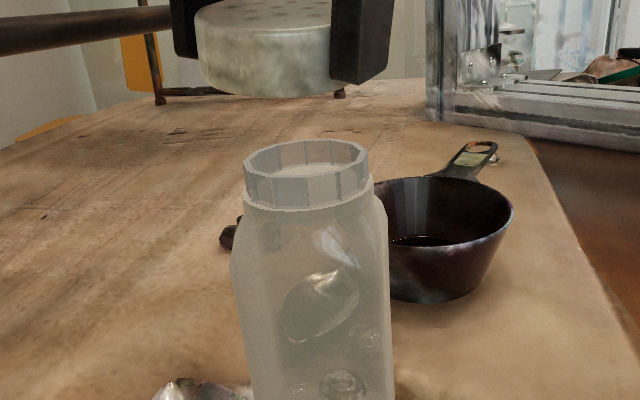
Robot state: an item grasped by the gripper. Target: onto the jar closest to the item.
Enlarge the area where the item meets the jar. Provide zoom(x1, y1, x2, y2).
zoom(120, 0, 380, 260)
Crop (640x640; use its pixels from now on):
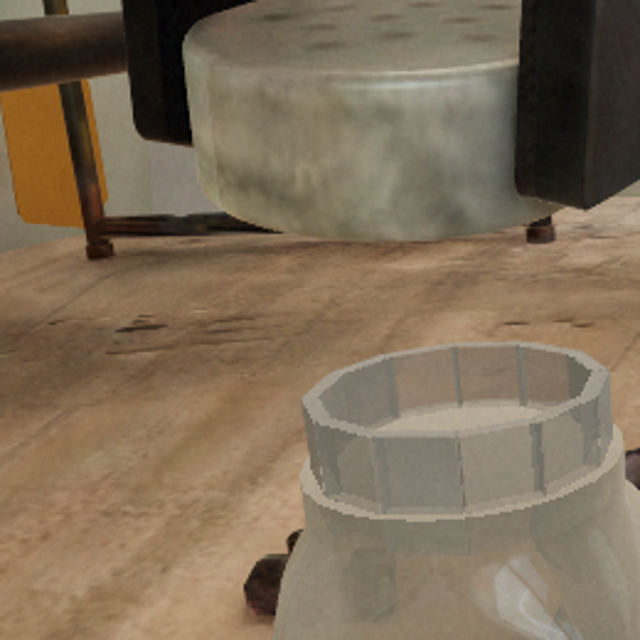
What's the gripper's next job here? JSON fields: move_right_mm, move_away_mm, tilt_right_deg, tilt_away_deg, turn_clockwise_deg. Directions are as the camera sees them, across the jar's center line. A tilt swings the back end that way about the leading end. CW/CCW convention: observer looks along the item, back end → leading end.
{"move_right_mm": 3.9, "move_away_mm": 2.5, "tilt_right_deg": -5, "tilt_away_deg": 10, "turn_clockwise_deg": 0}
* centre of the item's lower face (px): [396, 178]
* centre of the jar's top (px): [454, 383]
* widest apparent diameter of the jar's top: 307 px
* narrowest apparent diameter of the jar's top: 94 px
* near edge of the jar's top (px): [462, 436]
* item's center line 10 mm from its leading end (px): [393, 81]
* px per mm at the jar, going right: 8.7
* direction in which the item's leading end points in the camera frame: [-0.01, 0.85, 0.53]
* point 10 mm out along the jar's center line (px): [446, 298]
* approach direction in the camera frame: [0.08, 0.92, 0.39]
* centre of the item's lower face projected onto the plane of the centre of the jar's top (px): [421, 393]
